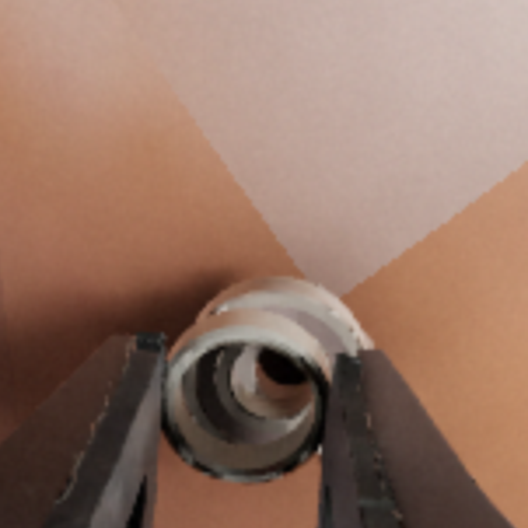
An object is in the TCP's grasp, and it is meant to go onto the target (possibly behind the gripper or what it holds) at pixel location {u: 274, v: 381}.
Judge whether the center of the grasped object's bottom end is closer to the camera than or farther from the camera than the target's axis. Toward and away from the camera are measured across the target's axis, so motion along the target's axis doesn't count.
closer
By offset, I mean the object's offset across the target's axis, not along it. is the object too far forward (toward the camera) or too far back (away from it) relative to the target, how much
too far forward, 2.1 mm
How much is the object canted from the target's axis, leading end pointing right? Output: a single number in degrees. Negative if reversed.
0
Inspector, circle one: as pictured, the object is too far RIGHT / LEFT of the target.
Left
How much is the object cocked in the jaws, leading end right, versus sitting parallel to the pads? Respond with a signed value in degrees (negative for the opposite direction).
0
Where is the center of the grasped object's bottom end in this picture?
[247, 384]
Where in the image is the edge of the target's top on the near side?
[283, 291]
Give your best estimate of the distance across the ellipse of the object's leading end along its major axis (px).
167 px
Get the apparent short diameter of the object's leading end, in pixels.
150 px
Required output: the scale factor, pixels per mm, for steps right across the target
8.9
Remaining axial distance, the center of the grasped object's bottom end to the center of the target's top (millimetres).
7.0 mm
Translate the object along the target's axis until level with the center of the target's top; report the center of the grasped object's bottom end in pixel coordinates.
[250, 362]
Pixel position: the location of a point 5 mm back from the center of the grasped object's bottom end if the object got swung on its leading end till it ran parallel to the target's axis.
[244, 402]
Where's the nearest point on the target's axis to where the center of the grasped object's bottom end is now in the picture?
[272, 405]
